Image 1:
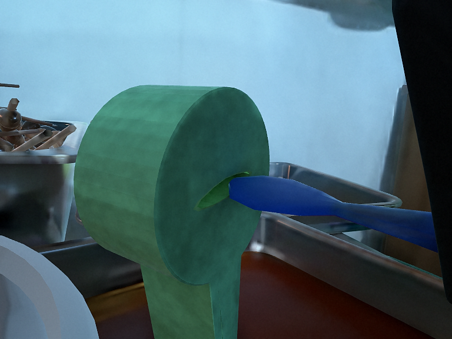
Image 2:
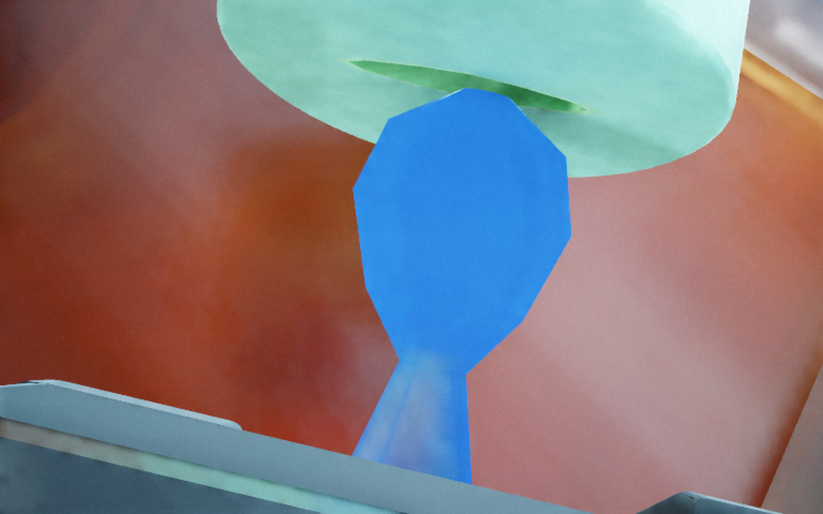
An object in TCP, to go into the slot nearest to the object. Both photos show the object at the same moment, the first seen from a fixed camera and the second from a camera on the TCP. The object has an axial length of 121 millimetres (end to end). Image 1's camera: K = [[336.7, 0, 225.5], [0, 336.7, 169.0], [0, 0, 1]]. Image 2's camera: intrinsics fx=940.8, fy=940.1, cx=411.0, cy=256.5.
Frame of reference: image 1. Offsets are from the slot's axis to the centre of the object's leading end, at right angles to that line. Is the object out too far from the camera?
Yes
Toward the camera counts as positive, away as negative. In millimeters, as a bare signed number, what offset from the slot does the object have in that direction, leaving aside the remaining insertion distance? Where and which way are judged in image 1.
-2
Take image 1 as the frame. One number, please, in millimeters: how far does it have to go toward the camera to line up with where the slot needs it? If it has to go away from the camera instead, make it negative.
+2 mm
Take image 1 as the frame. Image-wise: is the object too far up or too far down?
Too far up
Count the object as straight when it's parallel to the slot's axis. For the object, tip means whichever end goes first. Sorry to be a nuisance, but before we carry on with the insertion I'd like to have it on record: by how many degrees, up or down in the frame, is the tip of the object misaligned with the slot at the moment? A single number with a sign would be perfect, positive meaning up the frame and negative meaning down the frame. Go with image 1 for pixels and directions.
+2°
